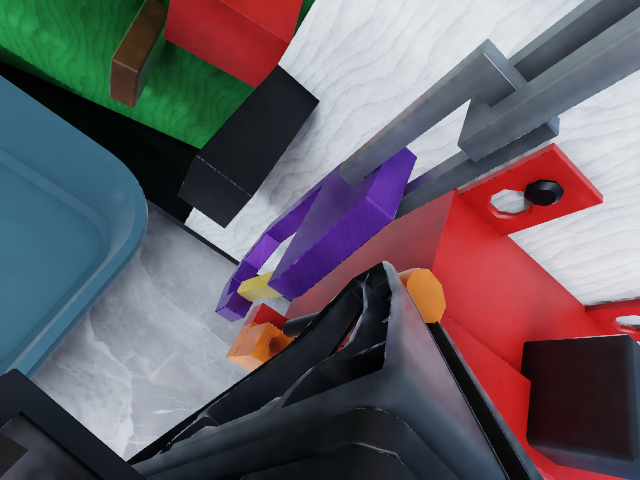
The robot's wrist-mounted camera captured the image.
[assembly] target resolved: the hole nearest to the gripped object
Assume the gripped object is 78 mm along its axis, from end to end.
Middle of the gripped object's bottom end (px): (285, 330)
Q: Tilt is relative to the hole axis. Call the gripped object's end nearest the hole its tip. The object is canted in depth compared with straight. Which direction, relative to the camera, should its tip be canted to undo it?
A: Away from the camera
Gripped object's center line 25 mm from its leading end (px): (317, 322)
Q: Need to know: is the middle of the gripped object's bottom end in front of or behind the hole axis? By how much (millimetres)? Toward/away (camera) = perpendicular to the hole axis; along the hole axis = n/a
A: 0 mm
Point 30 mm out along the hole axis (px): (310, 340)
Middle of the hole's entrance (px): (278, 345)
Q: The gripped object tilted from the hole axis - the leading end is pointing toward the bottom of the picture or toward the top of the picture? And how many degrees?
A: 0°
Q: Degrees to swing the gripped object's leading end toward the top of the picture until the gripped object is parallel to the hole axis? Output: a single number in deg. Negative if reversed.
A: 0
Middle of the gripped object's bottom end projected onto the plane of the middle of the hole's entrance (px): (276, 332)
